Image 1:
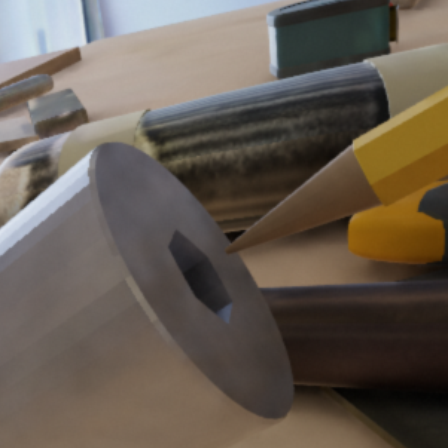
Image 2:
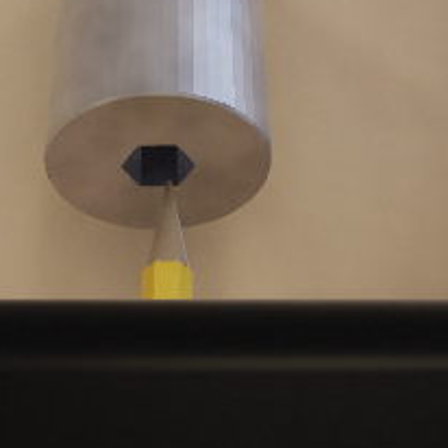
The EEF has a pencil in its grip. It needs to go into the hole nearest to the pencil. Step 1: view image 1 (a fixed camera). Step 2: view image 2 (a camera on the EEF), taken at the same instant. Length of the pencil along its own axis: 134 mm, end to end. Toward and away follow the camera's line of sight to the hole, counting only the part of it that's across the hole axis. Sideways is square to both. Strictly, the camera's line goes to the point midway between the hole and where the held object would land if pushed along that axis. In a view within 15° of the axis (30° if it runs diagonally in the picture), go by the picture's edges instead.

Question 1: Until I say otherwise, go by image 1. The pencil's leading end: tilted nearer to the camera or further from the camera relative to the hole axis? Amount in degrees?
0°
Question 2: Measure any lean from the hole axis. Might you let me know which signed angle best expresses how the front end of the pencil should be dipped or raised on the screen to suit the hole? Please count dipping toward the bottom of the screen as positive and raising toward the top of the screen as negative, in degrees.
+5°
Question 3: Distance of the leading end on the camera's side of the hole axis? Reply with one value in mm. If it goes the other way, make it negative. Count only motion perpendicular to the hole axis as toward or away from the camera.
-1.6
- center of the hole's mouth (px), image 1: (201, 275)
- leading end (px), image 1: (226, 251)
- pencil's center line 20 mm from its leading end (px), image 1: (408, 151)
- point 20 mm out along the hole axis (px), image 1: (369, 165)
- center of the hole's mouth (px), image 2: (158, 166)
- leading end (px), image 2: (168, 181)
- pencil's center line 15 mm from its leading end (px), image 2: (167, 265)
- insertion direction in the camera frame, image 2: [-0.02, -0.71, 0.70]
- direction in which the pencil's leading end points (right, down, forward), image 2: [-0.01, -0.77, 0.64]
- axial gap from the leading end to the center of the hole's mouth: 3.4 mm
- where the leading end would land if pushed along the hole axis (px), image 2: (168, 164)
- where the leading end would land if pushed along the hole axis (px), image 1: (201, 268)
